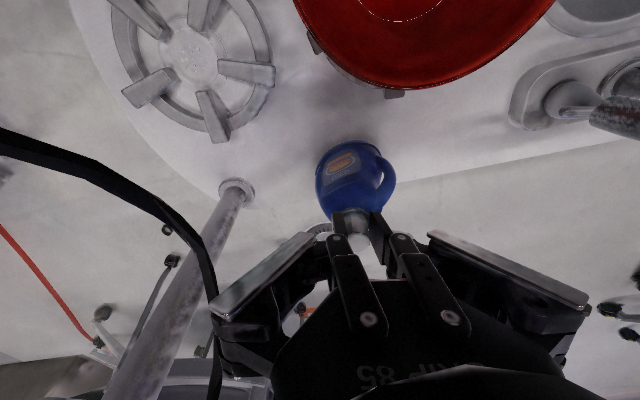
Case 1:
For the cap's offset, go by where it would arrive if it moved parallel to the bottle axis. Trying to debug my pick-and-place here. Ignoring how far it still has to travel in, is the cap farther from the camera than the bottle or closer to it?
Closer
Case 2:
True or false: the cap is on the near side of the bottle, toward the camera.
True
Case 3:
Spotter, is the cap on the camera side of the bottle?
Yes
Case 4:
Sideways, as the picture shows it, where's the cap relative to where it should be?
Too far left
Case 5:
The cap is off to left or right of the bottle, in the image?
Left
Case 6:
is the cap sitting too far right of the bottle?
no
